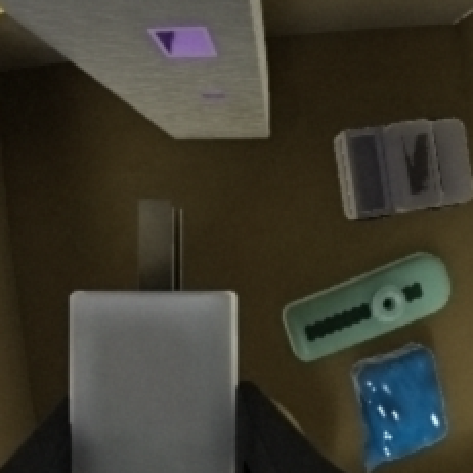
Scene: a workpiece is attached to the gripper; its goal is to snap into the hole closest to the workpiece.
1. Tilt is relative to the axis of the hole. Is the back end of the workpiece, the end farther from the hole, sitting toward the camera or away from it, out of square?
Toward the camera
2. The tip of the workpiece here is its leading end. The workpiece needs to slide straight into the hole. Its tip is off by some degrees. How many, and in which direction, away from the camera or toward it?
7 degrees, away from the camera.
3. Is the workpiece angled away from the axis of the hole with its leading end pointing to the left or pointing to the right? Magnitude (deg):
1° left
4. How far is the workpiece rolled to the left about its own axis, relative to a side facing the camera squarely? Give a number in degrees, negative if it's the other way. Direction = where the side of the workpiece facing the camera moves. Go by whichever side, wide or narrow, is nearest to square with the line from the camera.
9
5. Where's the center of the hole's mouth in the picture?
[184, 43]
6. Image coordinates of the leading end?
[160, 204]
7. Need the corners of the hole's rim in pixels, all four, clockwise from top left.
[153, 31], [201, 29], [212, 54], [170, 55]
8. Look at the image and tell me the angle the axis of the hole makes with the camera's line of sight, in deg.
74
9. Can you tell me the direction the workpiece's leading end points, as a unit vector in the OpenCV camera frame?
[0.00, -0.99, 0.17]
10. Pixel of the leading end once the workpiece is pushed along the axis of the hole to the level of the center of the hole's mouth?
[162, 47]
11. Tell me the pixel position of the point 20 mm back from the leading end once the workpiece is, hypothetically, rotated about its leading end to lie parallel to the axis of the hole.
[159, 312]
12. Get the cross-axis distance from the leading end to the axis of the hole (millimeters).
5
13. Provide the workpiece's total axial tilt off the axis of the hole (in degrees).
7
